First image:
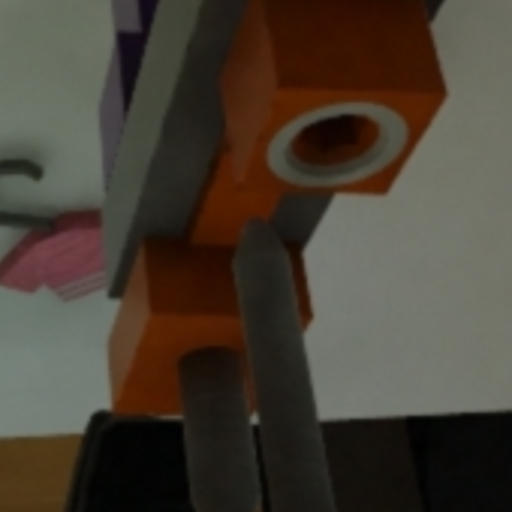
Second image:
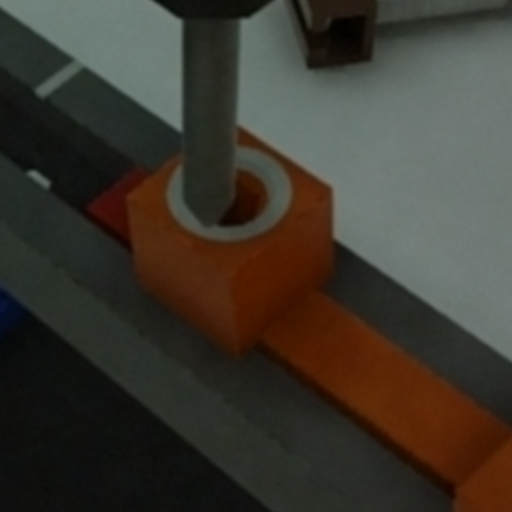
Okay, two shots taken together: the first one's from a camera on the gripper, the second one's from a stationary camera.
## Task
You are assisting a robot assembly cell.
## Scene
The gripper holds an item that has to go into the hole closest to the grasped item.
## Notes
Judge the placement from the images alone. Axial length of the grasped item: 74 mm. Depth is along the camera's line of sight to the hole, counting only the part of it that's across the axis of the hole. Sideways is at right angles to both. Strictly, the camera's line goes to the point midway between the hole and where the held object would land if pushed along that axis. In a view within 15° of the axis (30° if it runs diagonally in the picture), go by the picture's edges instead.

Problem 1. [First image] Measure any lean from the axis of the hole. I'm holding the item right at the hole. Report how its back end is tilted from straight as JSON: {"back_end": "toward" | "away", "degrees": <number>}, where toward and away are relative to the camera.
{"back_end": "away", "degrees": 4}
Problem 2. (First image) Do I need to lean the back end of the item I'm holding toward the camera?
Yes.
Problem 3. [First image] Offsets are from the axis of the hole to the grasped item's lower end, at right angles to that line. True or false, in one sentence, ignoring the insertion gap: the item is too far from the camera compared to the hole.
True, it is too far from the camera.
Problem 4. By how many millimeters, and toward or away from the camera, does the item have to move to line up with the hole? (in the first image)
1.6 mm toward the camera.
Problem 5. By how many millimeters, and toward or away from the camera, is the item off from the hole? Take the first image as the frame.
1.6 mm away from the camera.
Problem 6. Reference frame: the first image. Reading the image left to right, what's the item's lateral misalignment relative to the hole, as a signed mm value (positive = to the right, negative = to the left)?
-10.0 mm
